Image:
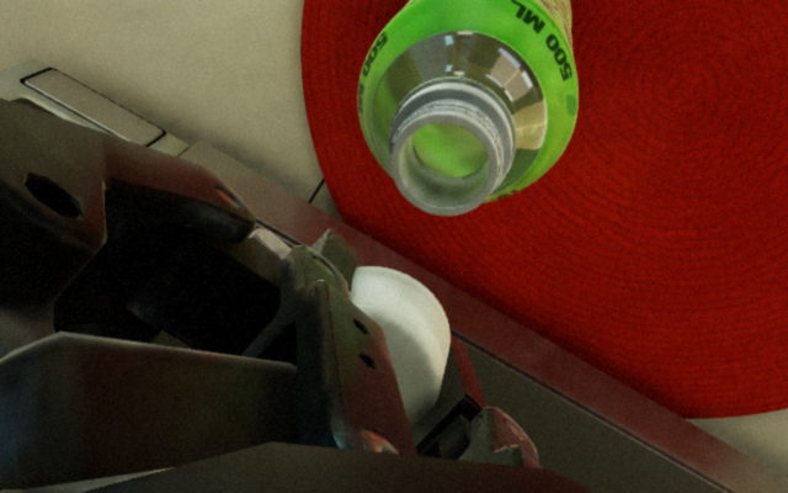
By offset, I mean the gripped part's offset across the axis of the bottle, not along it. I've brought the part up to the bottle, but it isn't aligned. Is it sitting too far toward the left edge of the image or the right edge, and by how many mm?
The left edge, 1.2 mm
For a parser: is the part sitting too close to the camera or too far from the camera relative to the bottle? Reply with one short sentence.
It is too far from the camera.
